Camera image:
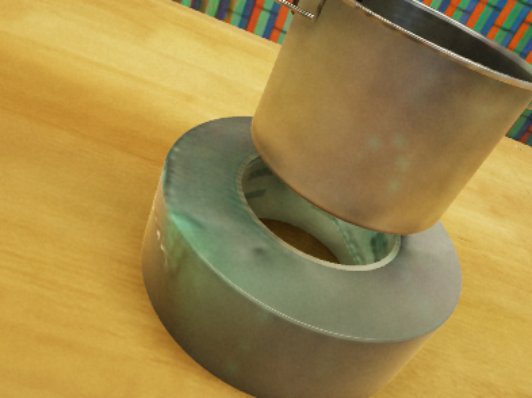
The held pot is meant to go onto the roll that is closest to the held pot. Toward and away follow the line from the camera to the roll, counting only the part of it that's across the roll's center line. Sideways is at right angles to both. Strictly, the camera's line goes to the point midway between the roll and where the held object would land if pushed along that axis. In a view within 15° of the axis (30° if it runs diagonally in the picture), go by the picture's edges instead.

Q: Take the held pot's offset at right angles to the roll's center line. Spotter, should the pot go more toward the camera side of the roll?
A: Yes

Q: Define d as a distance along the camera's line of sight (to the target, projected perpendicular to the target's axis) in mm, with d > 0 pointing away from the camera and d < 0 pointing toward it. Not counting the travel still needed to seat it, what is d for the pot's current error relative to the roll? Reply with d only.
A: 7

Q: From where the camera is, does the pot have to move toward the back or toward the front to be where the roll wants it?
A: front

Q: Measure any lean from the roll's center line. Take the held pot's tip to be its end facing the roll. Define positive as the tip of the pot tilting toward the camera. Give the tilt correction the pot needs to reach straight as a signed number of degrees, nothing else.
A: -2

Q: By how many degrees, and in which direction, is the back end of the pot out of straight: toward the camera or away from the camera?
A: 2°, away from the camera

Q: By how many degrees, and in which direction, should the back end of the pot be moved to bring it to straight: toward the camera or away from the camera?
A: 2°, toward the camera

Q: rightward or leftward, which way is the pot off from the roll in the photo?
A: rightward
